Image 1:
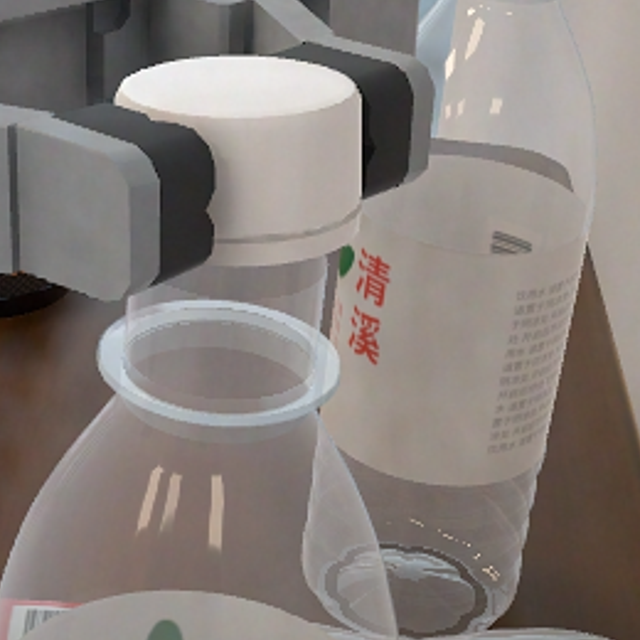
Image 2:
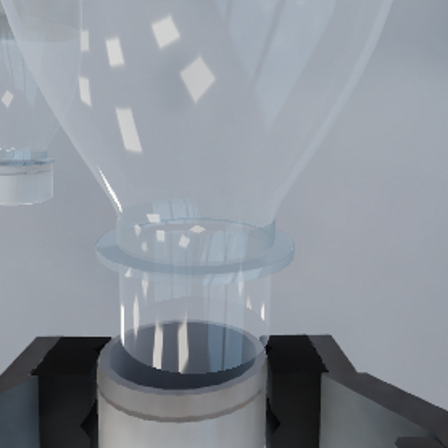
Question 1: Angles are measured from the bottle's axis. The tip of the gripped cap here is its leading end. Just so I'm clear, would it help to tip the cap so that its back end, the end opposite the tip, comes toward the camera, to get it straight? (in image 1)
Yes
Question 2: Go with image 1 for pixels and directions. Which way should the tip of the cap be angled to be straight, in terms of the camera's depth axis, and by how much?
Away from the camera, 5°
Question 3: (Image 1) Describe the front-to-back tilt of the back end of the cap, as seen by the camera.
Leaning away from the camera
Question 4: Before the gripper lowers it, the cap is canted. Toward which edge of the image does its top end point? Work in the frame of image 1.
Left
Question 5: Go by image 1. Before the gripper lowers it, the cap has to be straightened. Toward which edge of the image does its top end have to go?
Right
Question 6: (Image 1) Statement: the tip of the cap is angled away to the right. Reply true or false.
true
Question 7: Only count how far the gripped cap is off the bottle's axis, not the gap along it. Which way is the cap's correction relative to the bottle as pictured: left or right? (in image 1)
Left
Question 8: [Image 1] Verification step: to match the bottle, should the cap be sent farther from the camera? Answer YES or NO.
YES
